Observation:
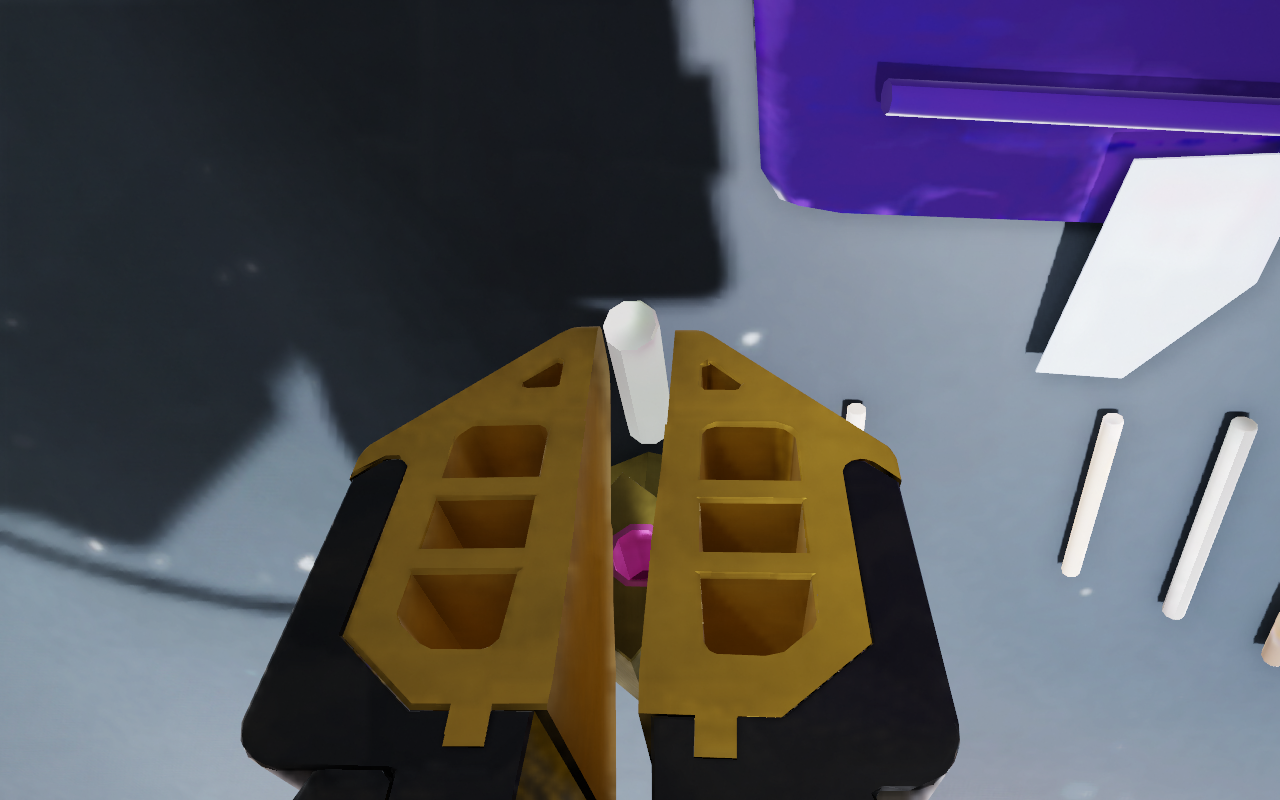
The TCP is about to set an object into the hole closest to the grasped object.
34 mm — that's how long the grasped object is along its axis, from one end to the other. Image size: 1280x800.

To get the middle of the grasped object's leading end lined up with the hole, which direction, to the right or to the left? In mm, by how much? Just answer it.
Left, 6.2 mm
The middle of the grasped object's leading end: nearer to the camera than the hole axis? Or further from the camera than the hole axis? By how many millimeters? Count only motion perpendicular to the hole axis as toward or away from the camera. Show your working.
Leading end at (650, 423), hole at (638, 554)
Gap along the axis ≈ 27.1 mm
Pushed straight in, it lands at (663, 495)
Its miss has a component of 52.7 px further from the camera
Scale that way ≈ 5.51 px/mm
Offset = 52.7 / 5.51 = 9.6 mm
Answer: Further, 9.6 mm
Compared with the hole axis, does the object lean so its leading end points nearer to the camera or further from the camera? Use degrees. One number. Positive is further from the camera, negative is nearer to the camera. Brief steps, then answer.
Leading end at (650, 423)
30 mm back along its center line: (633, 338)
If it were straight, that would be at (630, 314)
The difference has a component of 23.3 px nearer to the camera
At about 6.78 px/mm, that's 23.3 / 6.78 = 3.4 mm
Its tail end leans asin(3.4 / 30) = 7° that way, so its leading end points further from the camera
Answer: 7
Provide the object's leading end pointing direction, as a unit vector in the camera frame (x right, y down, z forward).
[0.08, 0.37, 0.93]
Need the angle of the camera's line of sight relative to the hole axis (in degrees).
21 degrees
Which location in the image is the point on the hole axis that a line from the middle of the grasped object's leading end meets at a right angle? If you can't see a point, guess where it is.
(621, 489)
